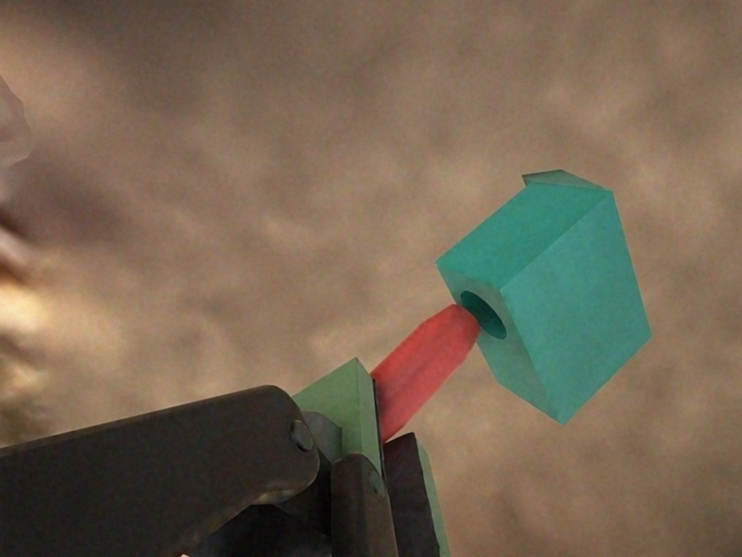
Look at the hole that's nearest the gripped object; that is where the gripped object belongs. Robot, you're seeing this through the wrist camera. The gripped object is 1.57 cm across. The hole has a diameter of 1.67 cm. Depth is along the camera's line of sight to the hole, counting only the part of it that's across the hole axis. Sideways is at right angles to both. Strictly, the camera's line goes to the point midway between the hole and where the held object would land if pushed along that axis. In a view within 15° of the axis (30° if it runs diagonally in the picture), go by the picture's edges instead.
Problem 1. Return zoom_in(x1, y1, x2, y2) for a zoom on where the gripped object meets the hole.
zoom_in(280, 220, 530, 470)
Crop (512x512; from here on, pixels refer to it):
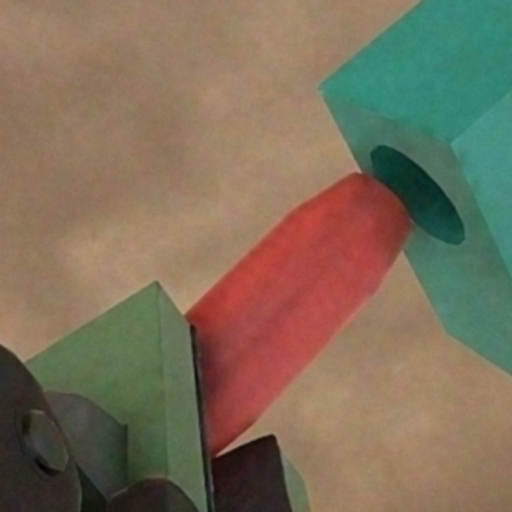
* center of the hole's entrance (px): (416, 195)
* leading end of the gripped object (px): (377, 205)
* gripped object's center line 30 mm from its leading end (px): (231, 356)
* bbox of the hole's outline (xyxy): [370, 144, 464, 245]
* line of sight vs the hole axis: 70°
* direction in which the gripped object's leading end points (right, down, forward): [0.70, -0.62, 0.37]
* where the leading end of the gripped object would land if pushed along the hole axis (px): (389, 194)
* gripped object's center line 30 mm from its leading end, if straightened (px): (215, 346)
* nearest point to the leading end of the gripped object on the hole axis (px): (403, 206)
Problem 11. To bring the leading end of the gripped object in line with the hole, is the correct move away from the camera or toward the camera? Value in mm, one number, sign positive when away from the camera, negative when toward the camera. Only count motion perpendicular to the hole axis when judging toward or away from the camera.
-8.0
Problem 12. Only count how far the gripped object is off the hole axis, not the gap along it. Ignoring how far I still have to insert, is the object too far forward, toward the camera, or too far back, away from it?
It's too far back.
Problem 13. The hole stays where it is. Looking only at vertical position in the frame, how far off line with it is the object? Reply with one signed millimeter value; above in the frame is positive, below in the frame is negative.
+2.4 mm
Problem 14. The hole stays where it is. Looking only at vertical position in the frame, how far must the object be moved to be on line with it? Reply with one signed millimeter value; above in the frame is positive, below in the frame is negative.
-2.4 mm
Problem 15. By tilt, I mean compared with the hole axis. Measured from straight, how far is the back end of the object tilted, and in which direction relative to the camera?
8°, toward the camera
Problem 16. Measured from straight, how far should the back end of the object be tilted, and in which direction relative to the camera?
8°, away from the camera
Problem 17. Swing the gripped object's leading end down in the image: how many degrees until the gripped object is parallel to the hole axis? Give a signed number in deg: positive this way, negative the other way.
4
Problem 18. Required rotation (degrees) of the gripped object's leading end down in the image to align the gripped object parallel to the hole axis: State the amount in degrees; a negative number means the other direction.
4
